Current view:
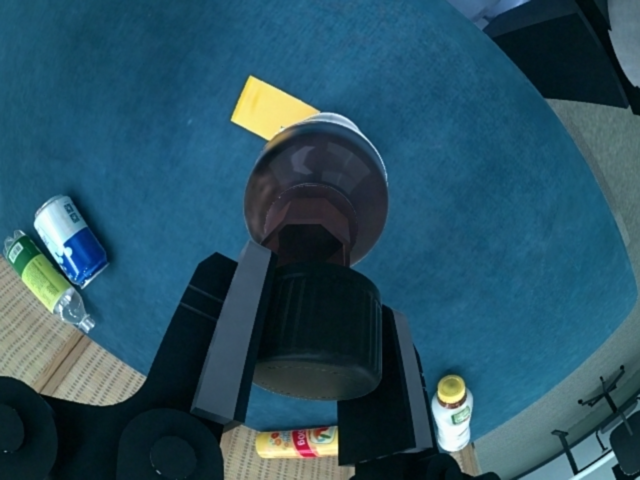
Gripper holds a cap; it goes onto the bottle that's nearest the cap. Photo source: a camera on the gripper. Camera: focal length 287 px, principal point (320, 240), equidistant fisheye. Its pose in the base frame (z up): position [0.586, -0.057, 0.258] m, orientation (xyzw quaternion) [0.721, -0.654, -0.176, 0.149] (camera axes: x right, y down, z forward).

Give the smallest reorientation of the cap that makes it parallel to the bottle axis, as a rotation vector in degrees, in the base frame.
[1, 18, 0]
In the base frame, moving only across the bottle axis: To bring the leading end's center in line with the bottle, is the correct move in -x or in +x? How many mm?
4 mm +x
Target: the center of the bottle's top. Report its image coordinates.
(305, 260)
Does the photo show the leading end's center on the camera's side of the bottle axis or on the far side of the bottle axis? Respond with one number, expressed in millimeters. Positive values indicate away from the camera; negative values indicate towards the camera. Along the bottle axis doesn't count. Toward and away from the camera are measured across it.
4
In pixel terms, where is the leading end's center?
(318, 304)
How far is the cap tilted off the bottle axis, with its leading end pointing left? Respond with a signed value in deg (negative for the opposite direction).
0
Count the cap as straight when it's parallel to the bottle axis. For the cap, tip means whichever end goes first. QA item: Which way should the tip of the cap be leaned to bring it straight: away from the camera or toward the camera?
The tip should be leaned 18° away from the camera.
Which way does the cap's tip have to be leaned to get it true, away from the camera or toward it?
Away
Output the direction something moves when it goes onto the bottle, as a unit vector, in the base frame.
[0.00, 0.00, -1.00]
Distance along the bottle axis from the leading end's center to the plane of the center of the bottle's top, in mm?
12 mm
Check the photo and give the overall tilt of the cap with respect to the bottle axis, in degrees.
18
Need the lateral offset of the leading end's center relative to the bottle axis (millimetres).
6
